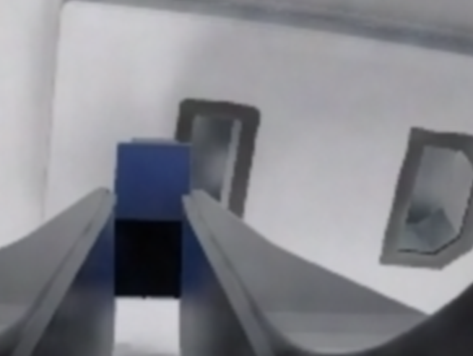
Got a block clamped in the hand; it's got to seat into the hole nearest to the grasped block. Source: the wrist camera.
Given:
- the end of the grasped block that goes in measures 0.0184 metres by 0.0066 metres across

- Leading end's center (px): [152, 201]
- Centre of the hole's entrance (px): [209, 177]
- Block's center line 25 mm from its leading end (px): [150, 256]
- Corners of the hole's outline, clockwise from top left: [193, 114], [243, 120], [223, 236], [176, 230]
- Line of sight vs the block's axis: 15°
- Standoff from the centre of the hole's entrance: 10.3 mm
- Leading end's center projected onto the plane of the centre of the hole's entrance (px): [153, 173]
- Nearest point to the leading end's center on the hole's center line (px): [212, 205]
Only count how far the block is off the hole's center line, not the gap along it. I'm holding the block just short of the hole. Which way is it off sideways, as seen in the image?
Left.
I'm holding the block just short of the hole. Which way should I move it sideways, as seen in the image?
Right.
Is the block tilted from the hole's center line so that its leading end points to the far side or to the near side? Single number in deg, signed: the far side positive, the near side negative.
10
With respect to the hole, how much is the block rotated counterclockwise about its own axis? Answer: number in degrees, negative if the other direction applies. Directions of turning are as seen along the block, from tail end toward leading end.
6
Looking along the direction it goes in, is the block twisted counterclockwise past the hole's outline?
Yes.
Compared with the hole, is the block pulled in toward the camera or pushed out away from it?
Pulled in
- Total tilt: 10°
